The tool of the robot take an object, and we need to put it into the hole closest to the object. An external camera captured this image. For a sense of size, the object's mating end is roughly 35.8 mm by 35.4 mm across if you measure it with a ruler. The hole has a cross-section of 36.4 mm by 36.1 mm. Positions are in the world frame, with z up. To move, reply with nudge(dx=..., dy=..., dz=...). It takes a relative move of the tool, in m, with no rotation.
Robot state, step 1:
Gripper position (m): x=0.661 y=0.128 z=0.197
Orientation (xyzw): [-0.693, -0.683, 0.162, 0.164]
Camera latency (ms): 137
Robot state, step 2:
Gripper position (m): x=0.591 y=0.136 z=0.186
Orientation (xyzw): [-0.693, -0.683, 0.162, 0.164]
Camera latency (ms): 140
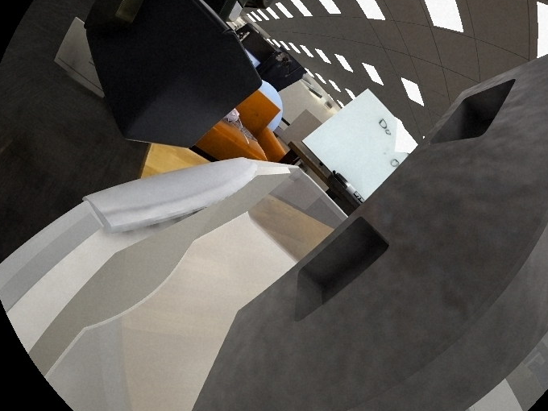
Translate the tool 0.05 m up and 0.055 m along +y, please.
nudge(dx=0.000, dy=0.055, dz=0.050)

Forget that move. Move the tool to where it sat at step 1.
nudge(dx=0.070, dy=-0.008, dz=0.011)
